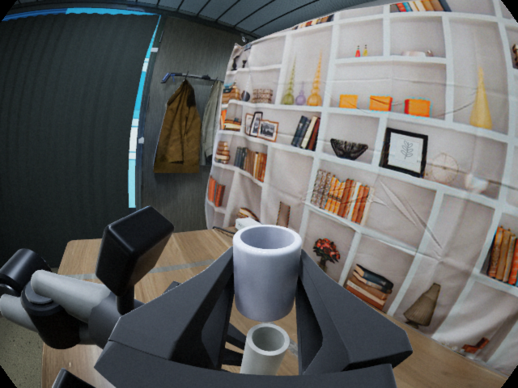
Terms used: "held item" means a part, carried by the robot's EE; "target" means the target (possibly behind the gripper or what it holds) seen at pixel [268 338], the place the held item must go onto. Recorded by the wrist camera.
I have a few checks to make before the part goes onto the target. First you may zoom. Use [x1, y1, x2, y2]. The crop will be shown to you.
[180, 210, 350, 380]
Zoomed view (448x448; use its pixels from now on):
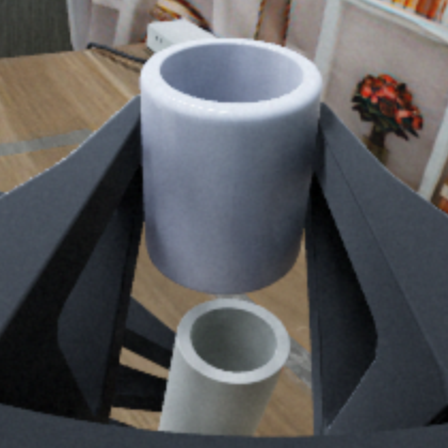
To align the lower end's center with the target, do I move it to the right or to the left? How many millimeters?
Right, 7.4 mm
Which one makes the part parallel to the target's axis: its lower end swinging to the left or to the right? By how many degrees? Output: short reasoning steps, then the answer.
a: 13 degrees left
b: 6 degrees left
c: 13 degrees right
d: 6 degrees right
Lower end at x=223, y=242
30 mm back along its center line: x=229, y=126
If it were straight, that would be at x=246, y=128
The difference has a component of 16.7 px to the left
At about 5.25 px/mm, that's 16.7 / 5.25 = 3.2 mm
Its upper end leans asin(3.2 / 30) = 6° that way, so its lower end points to the right
Answer: b
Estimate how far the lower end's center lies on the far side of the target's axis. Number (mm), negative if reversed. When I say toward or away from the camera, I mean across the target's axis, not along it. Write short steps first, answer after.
Lower end at x=223, y=242, target at x=234, y=338
Gap along the axis ≈ 21.9 mm
Pushed straight on, it lands at x=209, y=306
Its miss has a component of 26.2 px further from the camera
Scale that way ≈ 3.1 px/mm
Offset = 26.2 / 3.1 = 8.5 mm
Answer: 8.5
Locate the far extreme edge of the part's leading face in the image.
x=234, y=198
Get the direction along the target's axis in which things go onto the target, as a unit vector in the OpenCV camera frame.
[-0.13, 0.96, 0.23]
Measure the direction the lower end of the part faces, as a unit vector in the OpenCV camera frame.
[-0.03, 0.97, 0.23]
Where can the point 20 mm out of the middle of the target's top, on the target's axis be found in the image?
x=249, y=281
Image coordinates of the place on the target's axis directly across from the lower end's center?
x=251, y=275
